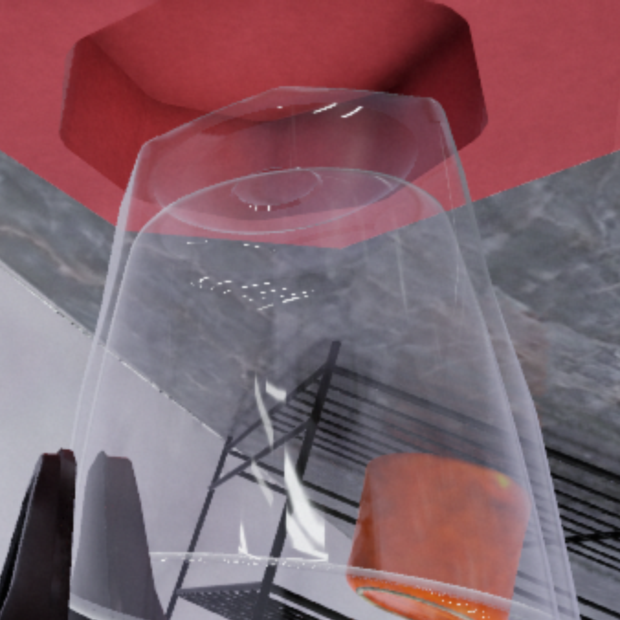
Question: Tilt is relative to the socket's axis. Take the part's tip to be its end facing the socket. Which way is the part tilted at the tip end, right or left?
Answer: Left
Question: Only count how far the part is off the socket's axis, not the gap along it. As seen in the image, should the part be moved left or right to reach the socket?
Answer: Left
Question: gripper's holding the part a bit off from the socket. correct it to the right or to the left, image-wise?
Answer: to the left
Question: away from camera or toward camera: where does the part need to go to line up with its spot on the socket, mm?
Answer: toward camera, 8 mm
